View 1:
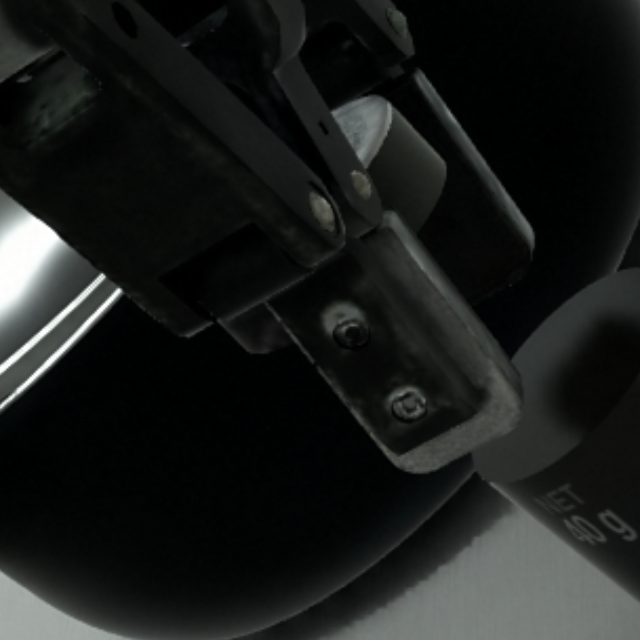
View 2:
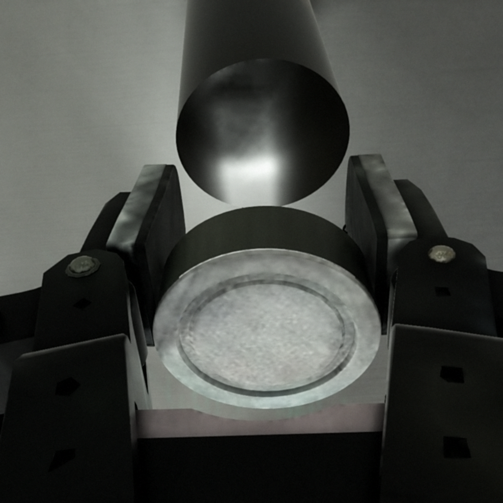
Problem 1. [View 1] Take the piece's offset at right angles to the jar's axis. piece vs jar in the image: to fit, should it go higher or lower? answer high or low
high

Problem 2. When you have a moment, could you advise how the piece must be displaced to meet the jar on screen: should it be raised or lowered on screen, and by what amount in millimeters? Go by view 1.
Raised, 7.4 mm

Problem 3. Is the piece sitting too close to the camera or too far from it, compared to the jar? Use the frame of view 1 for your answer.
Too far

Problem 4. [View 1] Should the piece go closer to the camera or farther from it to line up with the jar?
Closer

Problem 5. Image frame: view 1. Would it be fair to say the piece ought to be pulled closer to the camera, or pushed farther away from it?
pulled

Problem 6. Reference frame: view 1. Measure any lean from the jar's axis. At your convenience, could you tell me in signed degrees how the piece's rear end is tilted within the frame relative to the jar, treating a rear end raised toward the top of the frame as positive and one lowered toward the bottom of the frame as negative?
+6.3°

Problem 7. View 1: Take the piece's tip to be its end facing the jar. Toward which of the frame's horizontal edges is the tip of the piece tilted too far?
Toward the bottom edge

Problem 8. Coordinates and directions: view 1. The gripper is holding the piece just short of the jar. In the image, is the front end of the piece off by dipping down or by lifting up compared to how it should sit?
down
